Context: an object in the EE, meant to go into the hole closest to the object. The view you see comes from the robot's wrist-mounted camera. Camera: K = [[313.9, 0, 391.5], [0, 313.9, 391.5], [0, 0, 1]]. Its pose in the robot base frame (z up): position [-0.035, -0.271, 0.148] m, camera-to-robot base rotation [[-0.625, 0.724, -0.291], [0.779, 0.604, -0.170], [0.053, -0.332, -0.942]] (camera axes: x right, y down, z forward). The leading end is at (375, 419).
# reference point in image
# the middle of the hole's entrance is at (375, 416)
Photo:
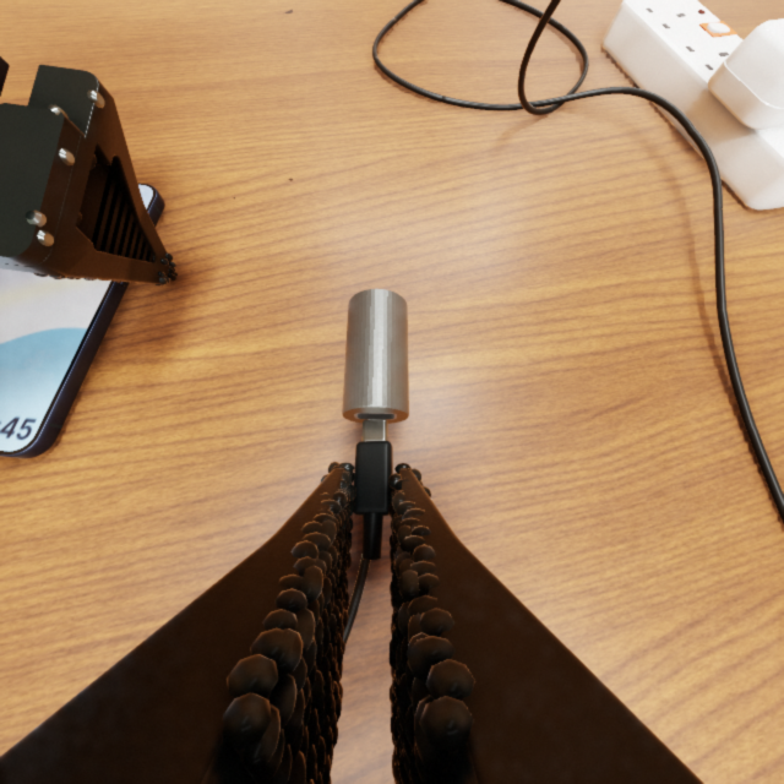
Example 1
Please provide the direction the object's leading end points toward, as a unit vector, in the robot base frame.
[-0.78, -0.62, -0.09]
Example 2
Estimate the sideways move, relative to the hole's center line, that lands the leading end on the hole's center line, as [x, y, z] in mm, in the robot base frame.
[-0.1, 0.1, 1.9]
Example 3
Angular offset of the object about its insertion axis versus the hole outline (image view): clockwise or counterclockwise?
counterclockwise
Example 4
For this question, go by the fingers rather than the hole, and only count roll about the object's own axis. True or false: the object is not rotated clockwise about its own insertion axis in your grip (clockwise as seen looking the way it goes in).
True
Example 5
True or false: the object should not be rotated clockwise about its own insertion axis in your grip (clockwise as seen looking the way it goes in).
False
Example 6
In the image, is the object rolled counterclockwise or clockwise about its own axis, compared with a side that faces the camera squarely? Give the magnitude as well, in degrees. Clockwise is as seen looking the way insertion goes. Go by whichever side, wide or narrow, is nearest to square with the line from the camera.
counterclockwise, 11°
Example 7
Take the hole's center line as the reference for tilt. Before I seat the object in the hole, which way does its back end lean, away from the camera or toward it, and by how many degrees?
Toward the camera, by 5 degrees.
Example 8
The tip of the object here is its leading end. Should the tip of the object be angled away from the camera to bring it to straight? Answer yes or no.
no
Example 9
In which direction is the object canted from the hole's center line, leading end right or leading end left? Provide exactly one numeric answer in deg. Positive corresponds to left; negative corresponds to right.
0
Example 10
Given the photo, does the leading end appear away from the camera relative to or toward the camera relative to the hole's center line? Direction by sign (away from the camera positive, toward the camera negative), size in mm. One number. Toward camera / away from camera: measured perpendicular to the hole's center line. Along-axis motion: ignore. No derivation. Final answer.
+1.9
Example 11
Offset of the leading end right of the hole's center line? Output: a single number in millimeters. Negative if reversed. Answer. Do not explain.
-0.1
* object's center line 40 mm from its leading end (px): (371, 559)
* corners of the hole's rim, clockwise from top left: (355, 413), (394, 413), (394, 419), (357, 419)
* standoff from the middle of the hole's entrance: 0.6 mm
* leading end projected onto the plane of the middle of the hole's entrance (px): (375, 417)
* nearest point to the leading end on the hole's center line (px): (375, 418)
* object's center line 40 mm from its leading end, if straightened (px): (372, 557)
